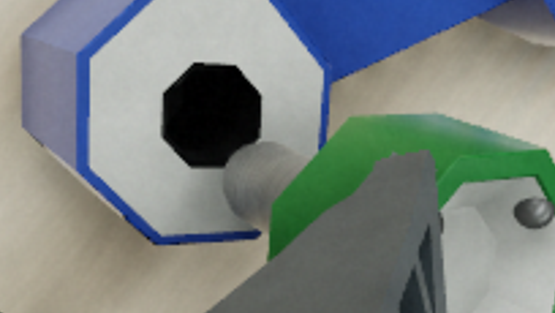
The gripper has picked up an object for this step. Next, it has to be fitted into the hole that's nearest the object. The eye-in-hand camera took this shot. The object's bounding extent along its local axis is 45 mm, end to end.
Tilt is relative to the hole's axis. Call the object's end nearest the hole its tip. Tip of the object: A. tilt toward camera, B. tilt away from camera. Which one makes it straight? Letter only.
B
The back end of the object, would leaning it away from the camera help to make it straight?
No
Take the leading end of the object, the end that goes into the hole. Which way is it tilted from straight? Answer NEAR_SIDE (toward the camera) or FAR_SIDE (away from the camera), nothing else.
NEAR_SIDE
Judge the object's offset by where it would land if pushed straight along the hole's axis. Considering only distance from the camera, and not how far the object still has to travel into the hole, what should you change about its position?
Move it closer to the camera
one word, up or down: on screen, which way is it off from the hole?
down
